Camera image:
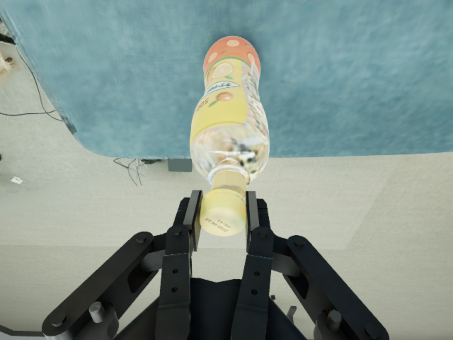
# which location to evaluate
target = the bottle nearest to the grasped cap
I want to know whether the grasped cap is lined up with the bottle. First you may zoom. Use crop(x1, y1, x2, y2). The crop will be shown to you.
crop(170, 160, 270, 260)
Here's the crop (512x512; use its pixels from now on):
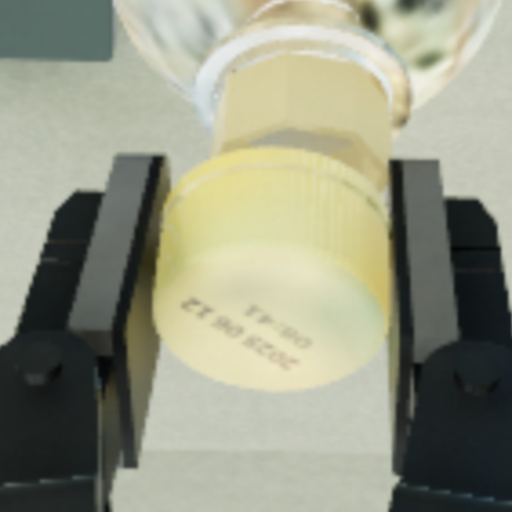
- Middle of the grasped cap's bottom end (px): (276, 225)
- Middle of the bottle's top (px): (299, 180)
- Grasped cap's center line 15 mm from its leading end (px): (271, 316)
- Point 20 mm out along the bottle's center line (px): (295, 303)
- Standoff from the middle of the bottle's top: 7.6 mm
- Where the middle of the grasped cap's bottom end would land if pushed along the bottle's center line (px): (278, 180)
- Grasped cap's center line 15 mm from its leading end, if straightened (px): (272, 321)
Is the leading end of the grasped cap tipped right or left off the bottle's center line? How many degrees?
Right, 0.6 degrees
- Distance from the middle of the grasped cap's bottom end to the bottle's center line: 2.9 mm
